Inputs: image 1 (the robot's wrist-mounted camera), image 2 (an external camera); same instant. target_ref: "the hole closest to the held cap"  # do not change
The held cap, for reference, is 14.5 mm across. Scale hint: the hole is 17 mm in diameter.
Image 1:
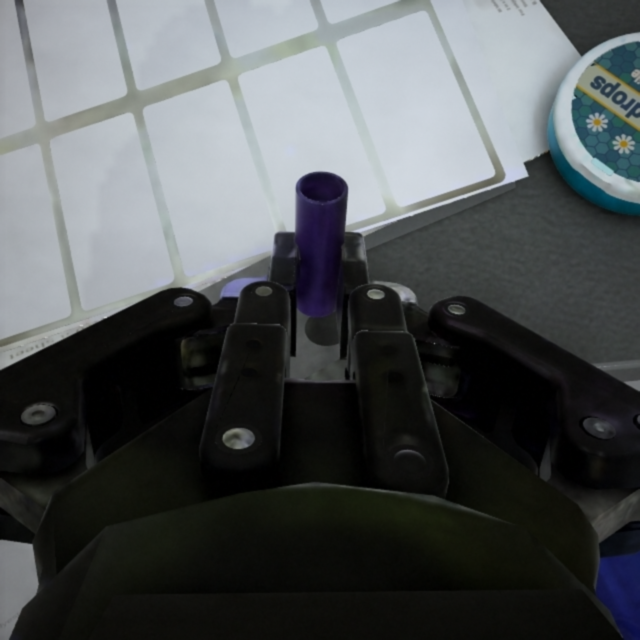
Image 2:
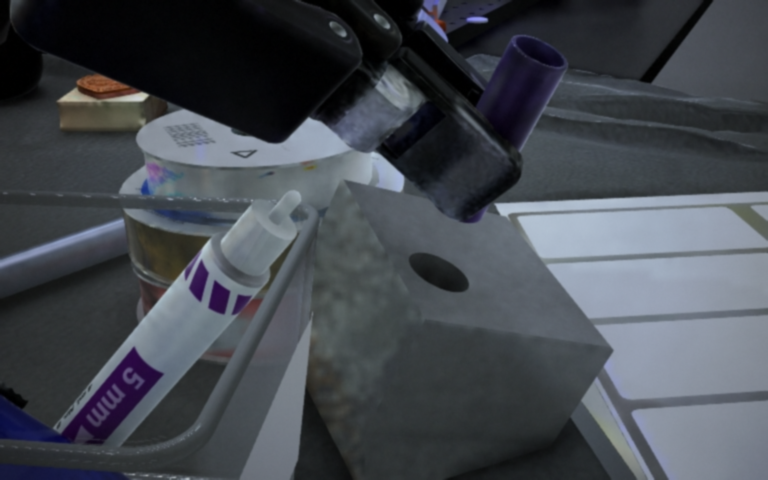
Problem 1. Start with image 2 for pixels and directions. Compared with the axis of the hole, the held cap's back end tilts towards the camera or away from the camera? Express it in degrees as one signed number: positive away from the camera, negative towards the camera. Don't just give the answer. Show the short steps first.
If it were straight, the held cap would be seen about 69° from end-on
It's seen about 59° from end-on
Its back end leans 69 - 59 = 10° towards the camera, so its leading end points away from the camera
Answer: -10

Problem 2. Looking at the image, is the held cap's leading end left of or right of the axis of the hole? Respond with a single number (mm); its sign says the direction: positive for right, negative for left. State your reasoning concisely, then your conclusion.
Leading end at (456, 204), hole at (439, 272)
Gap along the axis ≈ 18.1 mm
Pushed straight in, it lands at (426, 262)
Its miss has a component of 15.6 px left
Scale that way ≈ 3.88 px/mm
Offset = 15.6 / 3.88 = 4.0 mm
Answer: -4.0

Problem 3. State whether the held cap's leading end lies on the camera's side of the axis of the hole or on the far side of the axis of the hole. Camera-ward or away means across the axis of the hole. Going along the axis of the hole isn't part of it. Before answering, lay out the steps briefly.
Image 2: leading end at (456, 204), hole at (439, 272)
Image 1: leading end at (316, 300), hole at (328, 326)
Let g be the gap along the axis, d the offset away from image 2's camera, and s the offset to the right in image 2
s ≈ -4.0 mm
In image 2 it looks 16.9 mm out along the axis: 0.91 g + 0.42 d = 16.9
In image 1 it looks -2.2 mm across the axis (right is positive): -0.97 d + 0.25 s = -2.2
Solving: g = 18.0 mm, d = 1.2 mm
Answer: Far side
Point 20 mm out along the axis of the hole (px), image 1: (320, 287)
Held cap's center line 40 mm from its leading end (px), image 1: (321, 202)
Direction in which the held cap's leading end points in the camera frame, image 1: [-0.03, 0.64, 0.76]
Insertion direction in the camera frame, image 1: [0.14, 0.64, 0.76]
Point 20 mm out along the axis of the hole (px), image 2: (473, 207)
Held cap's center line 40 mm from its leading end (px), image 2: (529, 71)
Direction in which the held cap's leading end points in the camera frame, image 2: [-0.37, 0.73, 0.57]
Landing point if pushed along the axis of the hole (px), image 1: (324, 335)

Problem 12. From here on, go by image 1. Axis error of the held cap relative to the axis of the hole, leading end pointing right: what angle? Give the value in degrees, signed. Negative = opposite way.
-10

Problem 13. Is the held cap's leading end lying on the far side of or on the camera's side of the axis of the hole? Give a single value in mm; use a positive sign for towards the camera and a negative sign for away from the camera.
3.6

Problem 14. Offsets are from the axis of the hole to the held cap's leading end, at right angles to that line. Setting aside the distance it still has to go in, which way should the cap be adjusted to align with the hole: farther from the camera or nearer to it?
Farther
